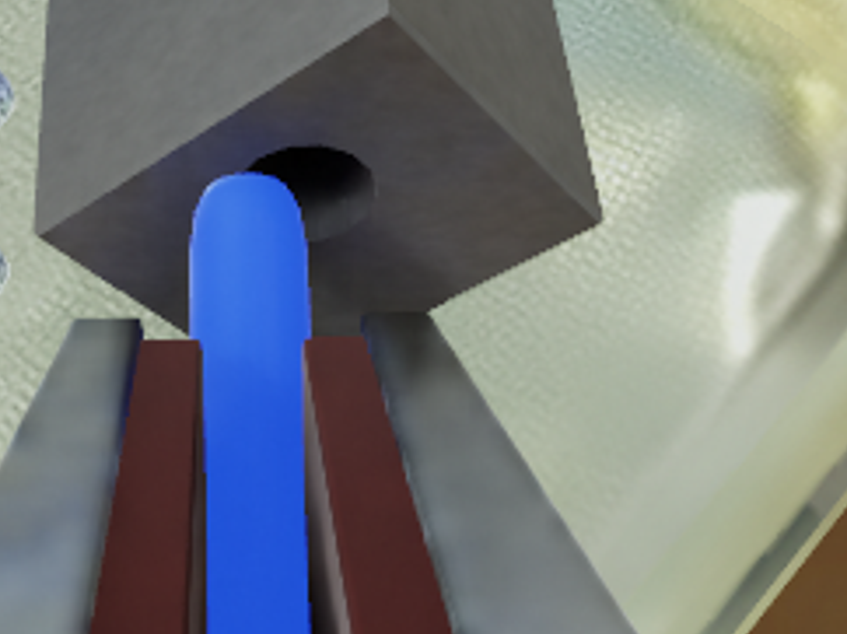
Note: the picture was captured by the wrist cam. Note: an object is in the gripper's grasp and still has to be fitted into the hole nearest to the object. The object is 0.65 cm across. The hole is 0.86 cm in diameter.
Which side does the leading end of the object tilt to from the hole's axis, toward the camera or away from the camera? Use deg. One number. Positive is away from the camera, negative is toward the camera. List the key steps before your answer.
Leading end at (246, 187)
20 mm back along its center line: (255, 527)
If it were straight, that would be at (261, 492)
The difference has a component of 42.8 px away from the camera
At about 10.04 px/mm, that's 42.8 / 10.04 = 4.3 mm
Its back end leans asin(4.3 / 20) = 12° that way, so its leading end points toward the camera
So: -12
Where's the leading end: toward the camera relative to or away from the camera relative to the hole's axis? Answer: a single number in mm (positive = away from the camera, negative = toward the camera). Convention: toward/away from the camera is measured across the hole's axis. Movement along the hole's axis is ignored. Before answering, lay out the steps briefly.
Leading end at (246, 187), hole at (304, 195)
Gap along the axis ≈ 2.3 mm
Pushed straight in, it lands at (245, 157)
Its miss has a component of 42.1 px toward the camera
Scale that way ≈ 11.7 px/mm
Offset = 42.1 / 11.7 = 3.6 mm
So: -3.6
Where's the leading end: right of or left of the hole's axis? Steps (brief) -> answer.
Leading end at (246, 187), hole at (304, 195)
Gap along the axis ≈ 2.3 mm
Pushed straight in, it lands at (245, 157)
Its miss has a component of 56.7 px left
Scale that way ≈ 17.09 px/mm
Offset = 56.7 / 17.09 = 3.3 mm
So: left
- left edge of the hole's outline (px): (232, 200)
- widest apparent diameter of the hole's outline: 142 px
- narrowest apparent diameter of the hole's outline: 96 px
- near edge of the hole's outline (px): (302, 144)
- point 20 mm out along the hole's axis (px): (327, 485)
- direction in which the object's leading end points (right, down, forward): [-0.03, -0.92, 0.40]
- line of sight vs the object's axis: 60°
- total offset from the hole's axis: 4.9 mm
